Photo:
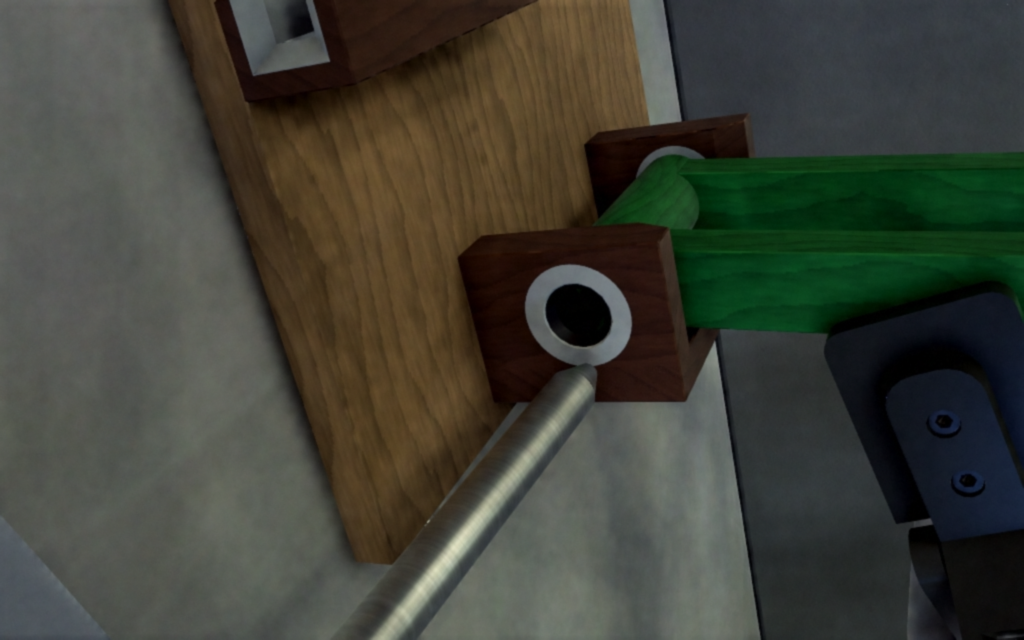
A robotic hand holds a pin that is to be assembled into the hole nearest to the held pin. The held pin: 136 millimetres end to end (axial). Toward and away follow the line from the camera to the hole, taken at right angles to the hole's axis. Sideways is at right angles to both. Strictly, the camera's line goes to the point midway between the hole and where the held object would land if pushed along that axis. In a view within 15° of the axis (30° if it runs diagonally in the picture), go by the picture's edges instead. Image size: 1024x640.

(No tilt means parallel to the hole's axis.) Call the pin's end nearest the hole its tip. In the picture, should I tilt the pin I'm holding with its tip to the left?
Yes
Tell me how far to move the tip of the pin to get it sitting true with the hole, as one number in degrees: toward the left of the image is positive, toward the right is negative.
3°
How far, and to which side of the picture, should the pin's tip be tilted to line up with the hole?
3° to the left
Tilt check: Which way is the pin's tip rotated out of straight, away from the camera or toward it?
The tip is rotated 3° toward the camera.
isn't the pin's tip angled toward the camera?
yes
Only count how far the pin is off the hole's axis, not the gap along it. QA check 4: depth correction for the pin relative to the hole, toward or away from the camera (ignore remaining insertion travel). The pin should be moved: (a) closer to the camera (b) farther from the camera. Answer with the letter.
a
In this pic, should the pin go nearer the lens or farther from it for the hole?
Nearer
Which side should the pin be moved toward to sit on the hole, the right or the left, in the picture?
left
